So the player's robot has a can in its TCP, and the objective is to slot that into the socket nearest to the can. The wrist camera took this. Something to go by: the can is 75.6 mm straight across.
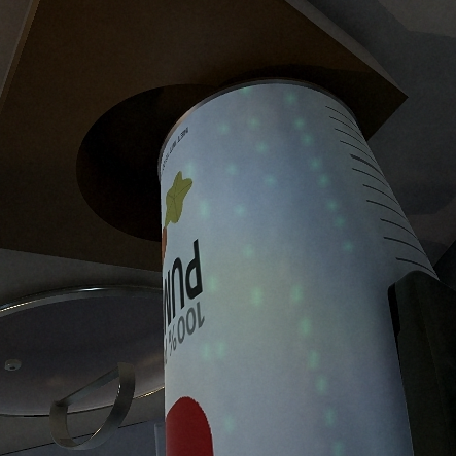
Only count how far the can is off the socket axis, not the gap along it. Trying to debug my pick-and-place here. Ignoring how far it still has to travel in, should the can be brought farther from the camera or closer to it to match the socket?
Farther
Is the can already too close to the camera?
Yes
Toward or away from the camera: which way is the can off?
Toward the camera
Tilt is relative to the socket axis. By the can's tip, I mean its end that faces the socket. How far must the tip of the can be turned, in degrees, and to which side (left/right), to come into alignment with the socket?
5 degrees, left
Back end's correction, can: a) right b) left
a
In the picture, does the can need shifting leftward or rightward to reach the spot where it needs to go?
It needs shifting leftward.
